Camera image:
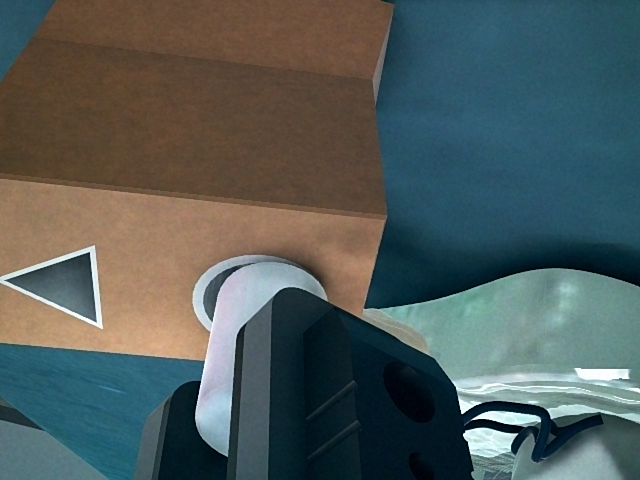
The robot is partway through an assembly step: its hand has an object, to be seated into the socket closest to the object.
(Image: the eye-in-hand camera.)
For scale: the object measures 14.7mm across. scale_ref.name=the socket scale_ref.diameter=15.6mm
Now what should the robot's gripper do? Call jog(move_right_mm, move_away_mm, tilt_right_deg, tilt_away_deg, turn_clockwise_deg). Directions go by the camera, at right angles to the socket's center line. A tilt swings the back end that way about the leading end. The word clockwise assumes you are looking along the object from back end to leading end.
jog(-1.7, 2.2, 1, 0, 0)
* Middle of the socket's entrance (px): (260, 304)
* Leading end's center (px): (273, 298)
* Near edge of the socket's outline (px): (263, 263)
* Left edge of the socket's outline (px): (202, 300)
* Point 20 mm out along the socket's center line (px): (249, 429)
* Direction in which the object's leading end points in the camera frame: [0.03, -0.65, 0.76]
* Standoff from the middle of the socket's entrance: 0.7 mm
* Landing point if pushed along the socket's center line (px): (273, 294)
